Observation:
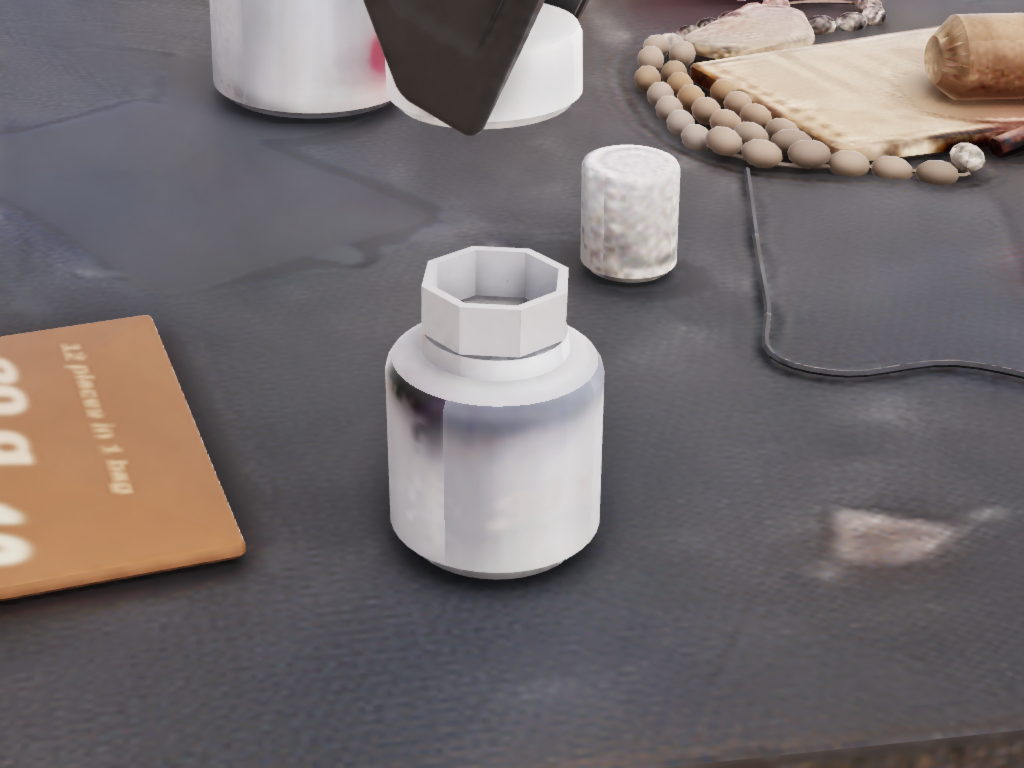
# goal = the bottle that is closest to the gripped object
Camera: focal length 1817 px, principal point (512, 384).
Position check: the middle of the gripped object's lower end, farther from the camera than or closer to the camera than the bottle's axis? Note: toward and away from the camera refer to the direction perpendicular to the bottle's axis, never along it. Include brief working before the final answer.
Lower end at (485, 100), bottle at (496, 276)
Gap along the axis ≈ 24.4 mm
Pushed straight on, it lands at (482, 259)
Its miss has a component of 17.3 px farther from the camera
Scale that way ≈ 2.96 px/mm
Offset = 17.3 / 2.96 = 5.8 mm
Final answer: Farther
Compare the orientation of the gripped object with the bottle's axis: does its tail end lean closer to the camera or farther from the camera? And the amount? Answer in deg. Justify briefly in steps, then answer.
If it were straight, the gripped object would be seen about 70° from end-on
It's seen about 71° from end-on
Its tail end leans 71 - 70 = 1° farther from the camera, so its lower end points closer to the camera
Final answer: 1 degree farther
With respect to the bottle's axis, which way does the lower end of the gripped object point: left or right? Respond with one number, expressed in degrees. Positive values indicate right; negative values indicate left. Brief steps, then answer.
Lower end at (485, 100)
10 mm back along its center line: (483, 30)
If it were straight, that would be at (486, 30)
The difference has a component of 2.8 px left
At about 7.31 px/mm, that's 2.8 / 7.31 = 0.4 mm
Its tail end leans asin(0.4 / 10) = 2° that way, so its lower end points right
Final answer: 2
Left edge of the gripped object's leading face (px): (388, 101)
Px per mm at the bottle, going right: 7.0
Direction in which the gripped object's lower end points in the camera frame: [0.02, 0.88, 0.47]
